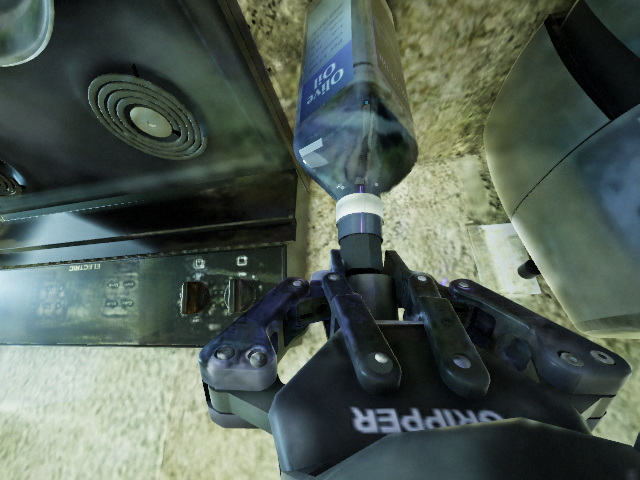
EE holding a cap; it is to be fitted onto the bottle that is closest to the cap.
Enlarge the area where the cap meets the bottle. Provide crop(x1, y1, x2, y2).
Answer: crop(320, 240, 420, 340)
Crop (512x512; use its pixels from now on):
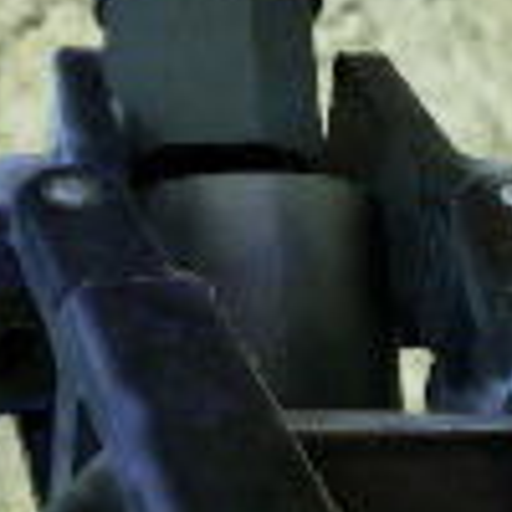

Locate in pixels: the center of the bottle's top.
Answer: x=215, y=175

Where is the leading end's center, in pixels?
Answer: x=244, y=210

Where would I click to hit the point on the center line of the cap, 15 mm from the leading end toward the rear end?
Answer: x=252, y=338

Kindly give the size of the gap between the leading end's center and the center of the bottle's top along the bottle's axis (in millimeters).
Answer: 3.5 mm

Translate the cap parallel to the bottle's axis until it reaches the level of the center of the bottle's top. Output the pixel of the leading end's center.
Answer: x=242, y=182

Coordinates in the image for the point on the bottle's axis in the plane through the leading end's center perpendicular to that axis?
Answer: x=217, y=204

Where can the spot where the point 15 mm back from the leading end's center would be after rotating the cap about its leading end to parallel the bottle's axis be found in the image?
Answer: x=252, y=338

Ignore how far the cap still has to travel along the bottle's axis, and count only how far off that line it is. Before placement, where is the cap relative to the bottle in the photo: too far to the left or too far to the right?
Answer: It's too far to the right.

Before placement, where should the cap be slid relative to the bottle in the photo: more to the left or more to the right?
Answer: It should be slid more to the left.

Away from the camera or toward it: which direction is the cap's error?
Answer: Away from the camera.
